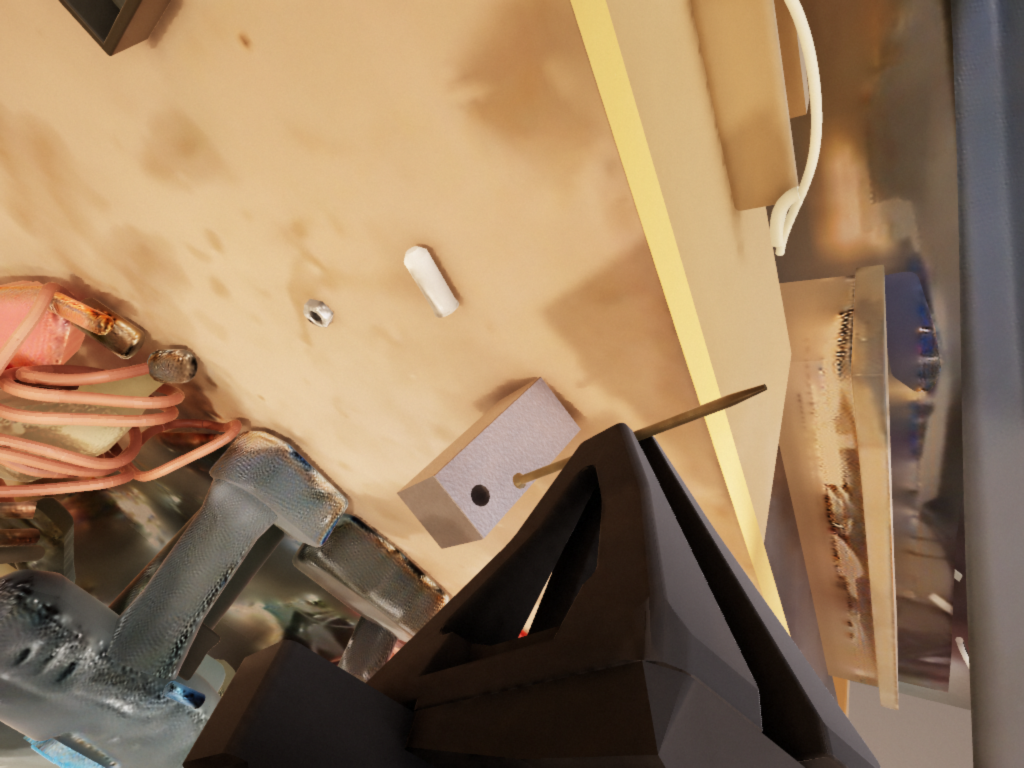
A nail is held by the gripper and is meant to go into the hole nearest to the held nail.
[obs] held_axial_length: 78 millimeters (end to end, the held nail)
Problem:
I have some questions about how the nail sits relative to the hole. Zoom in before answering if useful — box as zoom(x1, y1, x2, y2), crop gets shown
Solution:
zoom(440, 380, 610, 550)
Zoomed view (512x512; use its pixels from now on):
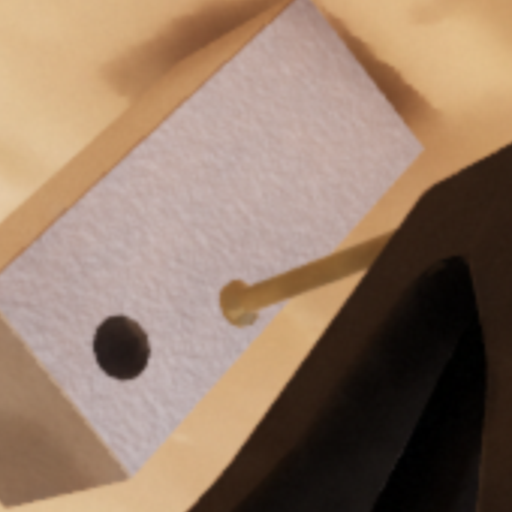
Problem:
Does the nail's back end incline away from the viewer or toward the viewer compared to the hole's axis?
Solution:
Away
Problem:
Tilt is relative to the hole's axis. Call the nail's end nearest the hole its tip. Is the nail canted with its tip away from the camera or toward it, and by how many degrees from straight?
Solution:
Tip toward the camera, 8.1°
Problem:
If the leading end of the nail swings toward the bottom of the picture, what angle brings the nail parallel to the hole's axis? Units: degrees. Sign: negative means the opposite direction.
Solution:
-0.8
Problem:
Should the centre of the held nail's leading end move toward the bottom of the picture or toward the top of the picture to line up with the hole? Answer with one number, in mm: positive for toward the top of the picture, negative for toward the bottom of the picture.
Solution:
-0.2
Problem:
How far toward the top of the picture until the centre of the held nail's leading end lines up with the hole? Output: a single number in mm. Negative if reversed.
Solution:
-0.2
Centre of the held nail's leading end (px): (233, 305)
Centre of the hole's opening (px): (121, 347)
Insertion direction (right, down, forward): [-0.54, 0.33, 0.77]
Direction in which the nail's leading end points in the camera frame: [-0.64, 0.36, 0.68]
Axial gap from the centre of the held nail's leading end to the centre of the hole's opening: 22.0 mm
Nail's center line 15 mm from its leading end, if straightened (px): (323, 273)
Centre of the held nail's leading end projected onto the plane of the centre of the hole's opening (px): (122, 345)
